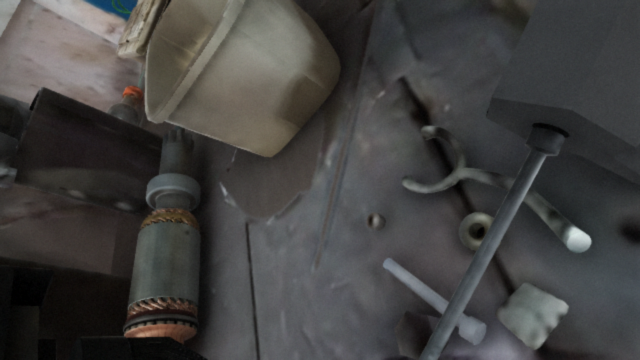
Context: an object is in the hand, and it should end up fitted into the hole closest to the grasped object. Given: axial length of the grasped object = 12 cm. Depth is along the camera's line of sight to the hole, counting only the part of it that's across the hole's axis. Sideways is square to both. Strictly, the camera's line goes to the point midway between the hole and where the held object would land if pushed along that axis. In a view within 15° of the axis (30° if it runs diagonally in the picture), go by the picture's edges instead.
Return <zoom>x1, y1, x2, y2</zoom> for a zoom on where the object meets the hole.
<zoom>480, 110, 600, 230</zoom>
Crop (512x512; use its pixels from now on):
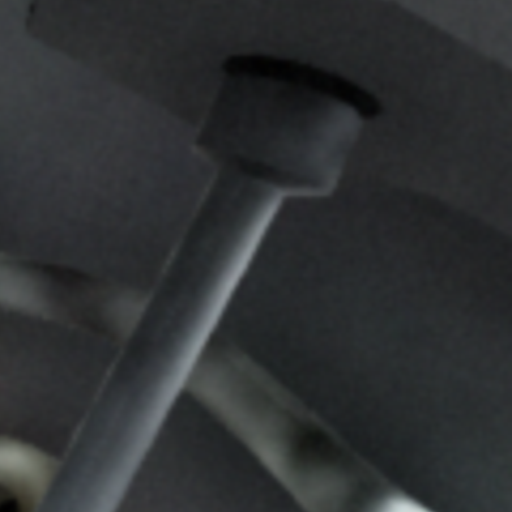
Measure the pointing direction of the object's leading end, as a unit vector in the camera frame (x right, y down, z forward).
[0.42, -0.90, -0.10]
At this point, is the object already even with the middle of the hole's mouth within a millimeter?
yes
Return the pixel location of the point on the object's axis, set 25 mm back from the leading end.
(85, 493)
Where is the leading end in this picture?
(293, 96)
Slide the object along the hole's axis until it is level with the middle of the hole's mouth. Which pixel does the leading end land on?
(299, 83)
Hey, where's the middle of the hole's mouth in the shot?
(300, 87)
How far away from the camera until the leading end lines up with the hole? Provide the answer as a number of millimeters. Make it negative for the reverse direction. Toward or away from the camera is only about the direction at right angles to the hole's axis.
0.6
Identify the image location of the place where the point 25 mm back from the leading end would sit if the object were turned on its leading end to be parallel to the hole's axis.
(95, 497)
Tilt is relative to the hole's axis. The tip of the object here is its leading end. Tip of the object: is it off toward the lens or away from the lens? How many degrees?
Toward the lens, 4°
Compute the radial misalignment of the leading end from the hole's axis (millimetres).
0.6 mm
